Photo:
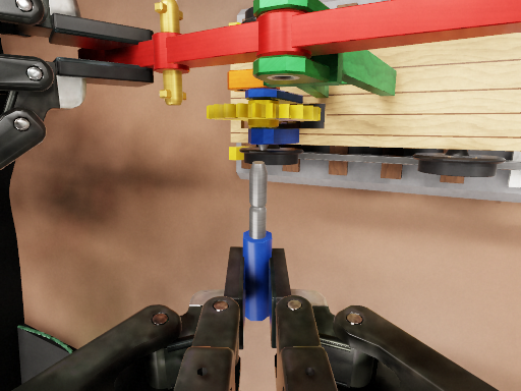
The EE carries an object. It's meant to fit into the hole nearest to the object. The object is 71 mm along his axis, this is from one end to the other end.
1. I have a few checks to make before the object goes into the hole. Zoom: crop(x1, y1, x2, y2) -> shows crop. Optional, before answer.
crop(130, 20, 380, 270)
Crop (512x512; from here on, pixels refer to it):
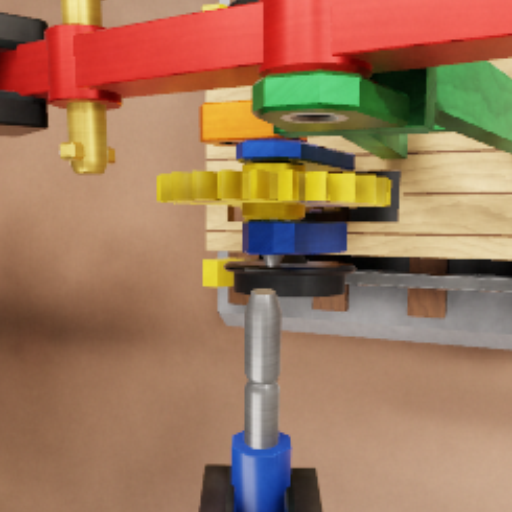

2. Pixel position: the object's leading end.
x=263, y=291

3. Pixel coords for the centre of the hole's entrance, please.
x=314, y=117

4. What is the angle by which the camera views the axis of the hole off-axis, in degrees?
82°

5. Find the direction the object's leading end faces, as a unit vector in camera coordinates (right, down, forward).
[0.02, -0.93, -0.37]

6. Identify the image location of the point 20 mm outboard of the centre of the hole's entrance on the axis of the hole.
x=311, y=231

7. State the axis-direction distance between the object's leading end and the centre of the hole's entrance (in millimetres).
31 mm

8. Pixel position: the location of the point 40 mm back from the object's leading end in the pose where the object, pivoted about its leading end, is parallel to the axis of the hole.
x=261, y=494

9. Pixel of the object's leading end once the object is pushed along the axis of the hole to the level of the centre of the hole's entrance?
x=264, y=116

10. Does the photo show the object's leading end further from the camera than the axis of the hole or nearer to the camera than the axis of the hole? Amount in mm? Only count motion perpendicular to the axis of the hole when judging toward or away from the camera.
Hard to tell from this view: probably between 4 mm nearer and 6 mm further. I'd look again from closer, or from another side.

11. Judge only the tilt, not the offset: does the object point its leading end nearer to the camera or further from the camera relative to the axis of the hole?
nearer

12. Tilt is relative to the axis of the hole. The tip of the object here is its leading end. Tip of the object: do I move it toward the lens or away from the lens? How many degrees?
Away from the lens, 11°
